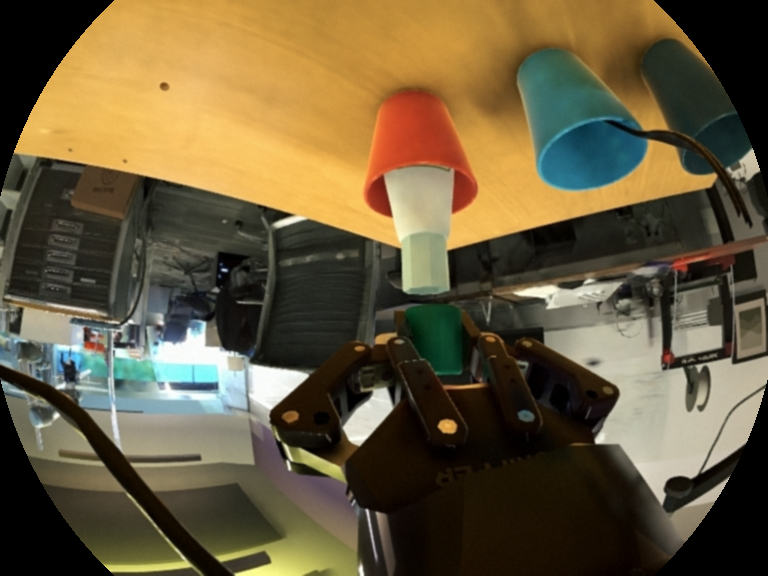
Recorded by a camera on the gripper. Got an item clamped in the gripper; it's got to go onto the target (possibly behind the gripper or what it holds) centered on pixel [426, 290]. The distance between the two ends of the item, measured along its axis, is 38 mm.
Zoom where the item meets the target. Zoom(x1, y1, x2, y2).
zoom(330, 260, 470, 400)
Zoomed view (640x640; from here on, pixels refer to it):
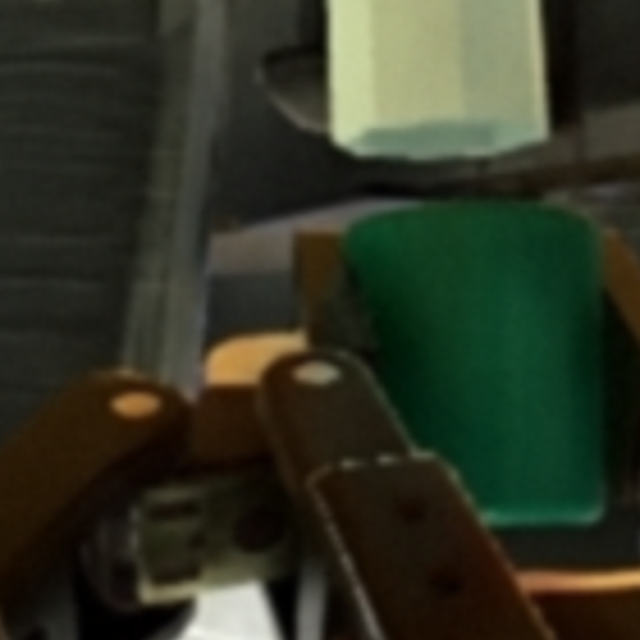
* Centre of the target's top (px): (441, 140)
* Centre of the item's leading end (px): (472, 229)
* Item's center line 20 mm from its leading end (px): (473, 381)
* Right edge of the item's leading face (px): (602, 226)
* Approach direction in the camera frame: [-0.02, -0.98, 0.19]
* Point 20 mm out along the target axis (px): (448, 290)
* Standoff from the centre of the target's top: 12.1 mm
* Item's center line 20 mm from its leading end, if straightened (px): (477, 382)
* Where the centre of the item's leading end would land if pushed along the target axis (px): (467, 138)
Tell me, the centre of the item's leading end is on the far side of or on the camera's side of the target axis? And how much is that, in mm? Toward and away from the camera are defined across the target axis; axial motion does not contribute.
Can't tell exactly from this view: somewhere between 9.0 mm to the camera's side and 5.0 mm to the far side. A closer look or another angle would help.
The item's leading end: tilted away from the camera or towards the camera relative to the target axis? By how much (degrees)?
7° away
